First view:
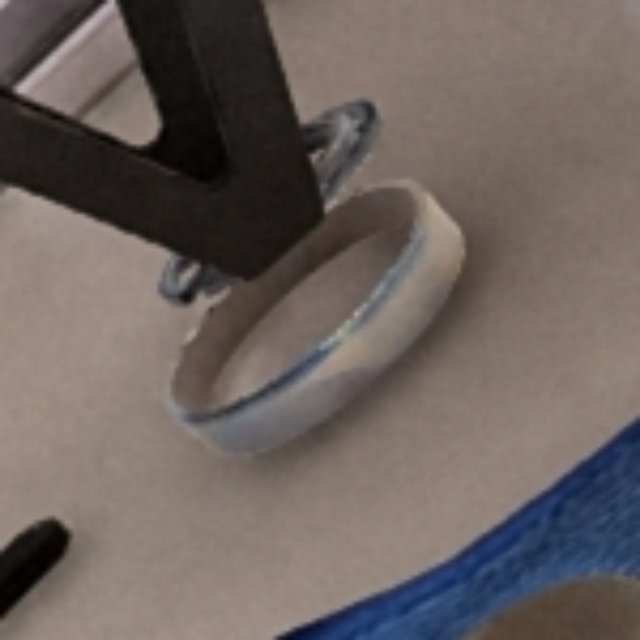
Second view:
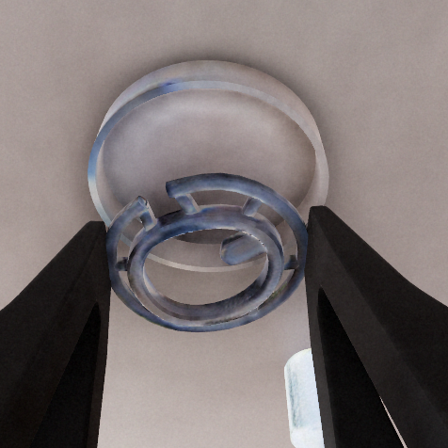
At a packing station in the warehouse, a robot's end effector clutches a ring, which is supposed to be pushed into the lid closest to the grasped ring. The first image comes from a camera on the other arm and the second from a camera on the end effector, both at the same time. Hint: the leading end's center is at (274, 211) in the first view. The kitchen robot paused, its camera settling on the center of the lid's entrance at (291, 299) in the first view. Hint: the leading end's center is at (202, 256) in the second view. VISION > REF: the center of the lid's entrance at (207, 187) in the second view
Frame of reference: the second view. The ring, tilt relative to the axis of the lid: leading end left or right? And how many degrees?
3° left
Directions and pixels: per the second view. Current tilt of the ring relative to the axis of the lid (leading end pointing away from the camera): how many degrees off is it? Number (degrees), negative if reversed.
1
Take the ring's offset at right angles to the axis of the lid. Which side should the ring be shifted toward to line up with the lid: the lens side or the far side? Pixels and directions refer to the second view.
the lens side
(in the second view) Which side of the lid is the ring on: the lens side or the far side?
the far side
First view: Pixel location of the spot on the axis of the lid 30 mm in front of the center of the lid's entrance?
(157, 164)
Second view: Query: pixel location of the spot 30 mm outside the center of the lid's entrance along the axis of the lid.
(200, 301)
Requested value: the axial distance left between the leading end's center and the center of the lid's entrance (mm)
12
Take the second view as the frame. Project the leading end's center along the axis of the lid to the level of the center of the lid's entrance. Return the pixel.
(205, 214)
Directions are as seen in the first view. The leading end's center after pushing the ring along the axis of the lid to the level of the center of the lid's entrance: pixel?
(328, 266)
